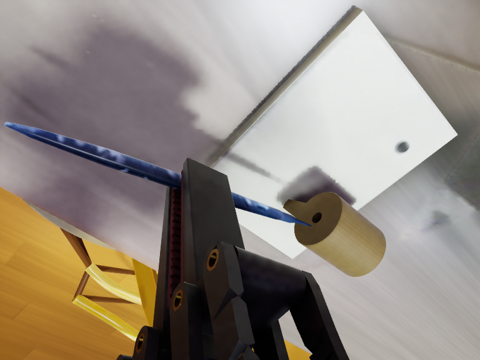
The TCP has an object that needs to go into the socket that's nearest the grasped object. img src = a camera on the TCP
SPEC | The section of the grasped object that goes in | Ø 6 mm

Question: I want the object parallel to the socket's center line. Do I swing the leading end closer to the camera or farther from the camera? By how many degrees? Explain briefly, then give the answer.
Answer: If it were straight, the object would be seen about 52° from end-on
It's seen about 46° from end-on
Its rear end leans 52 - 46 = 6° closer to the camera, so its leading end points farther from the camera
So: closer, 6°
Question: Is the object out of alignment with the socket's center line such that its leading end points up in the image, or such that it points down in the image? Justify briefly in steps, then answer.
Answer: Leading end at [310, 225]
50 mm back along its center line: [245, 203]
If it were straight, that would be at [251, 182]
The difference has a component of 20.5 px down in the image
At about 1.85 px/mm, that's 20.5 / 1.85 = 11.1 mm
Its rear end leans asin(11.1 / 50) = 13° that way, so its leading end points up in the image
So: up
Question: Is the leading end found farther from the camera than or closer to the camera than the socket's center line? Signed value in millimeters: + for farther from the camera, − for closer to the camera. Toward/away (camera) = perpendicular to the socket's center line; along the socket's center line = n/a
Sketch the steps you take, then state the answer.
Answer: Leading end at [310, 225], socket at [316, 217]
Gap along the axis ≈ 2.3 mm
Pushed straight in, it lands at [313, 227]
Its miss has a component of 3.1 px closer to the camera
Scale that way ≈ 1.05 px/mm
Offset = 3.1 / 1.05 = 3.0 mm
So: -3.0
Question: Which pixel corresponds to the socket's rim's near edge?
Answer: [320, 220]
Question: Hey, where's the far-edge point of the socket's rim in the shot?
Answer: [313, 215]
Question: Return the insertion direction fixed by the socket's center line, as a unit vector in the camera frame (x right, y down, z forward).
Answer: [0.73, 0.53, 0.43]
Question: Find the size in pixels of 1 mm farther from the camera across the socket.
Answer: 1.0
